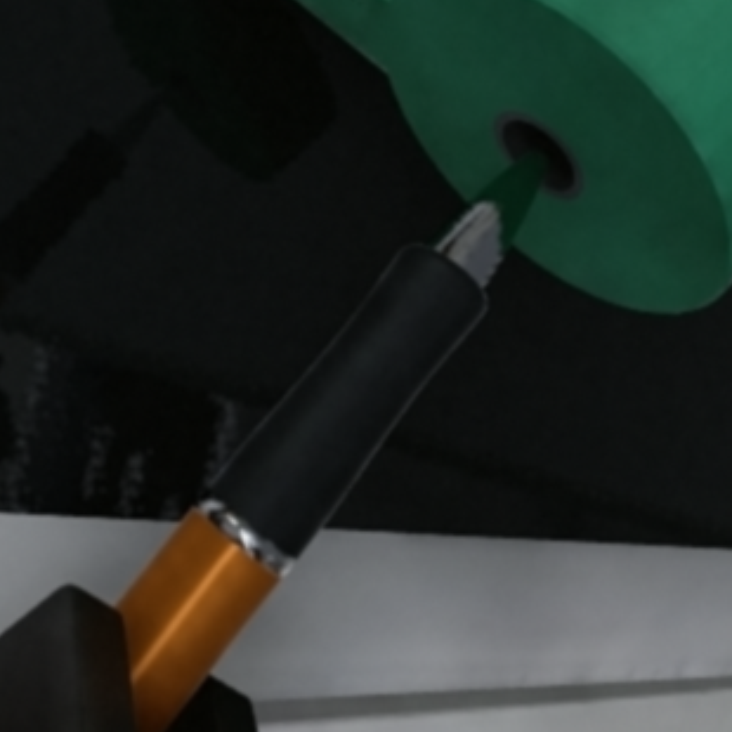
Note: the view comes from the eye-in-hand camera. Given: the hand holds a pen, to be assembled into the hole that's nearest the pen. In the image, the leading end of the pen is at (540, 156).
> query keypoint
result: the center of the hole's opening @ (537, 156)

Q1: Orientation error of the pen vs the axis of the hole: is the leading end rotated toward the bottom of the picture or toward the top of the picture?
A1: up
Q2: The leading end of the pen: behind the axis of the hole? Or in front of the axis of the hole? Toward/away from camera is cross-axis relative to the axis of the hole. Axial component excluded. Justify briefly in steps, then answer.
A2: Leading end at (540, 156), hole at (537, 156)
Gap along the axis ≈ 2.4 mm
Pushed straight in, it lands at (553, 143)
Its miss has a component of 20.3 px toward the viewer
Scale that way ≈ 4.04 px/mm
Offset = 20.3 / 4.04 = 5.0 mm
Final answer: in front
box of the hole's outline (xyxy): [502, 119, 574, 191]
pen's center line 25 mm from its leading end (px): (410, 322)
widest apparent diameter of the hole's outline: 92 px
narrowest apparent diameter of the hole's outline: 43 px
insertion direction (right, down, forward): [0.71, -0.68, 0.19]
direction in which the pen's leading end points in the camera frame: [0.62, -0.76, 0.17]
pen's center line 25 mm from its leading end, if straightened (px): (391, 302)
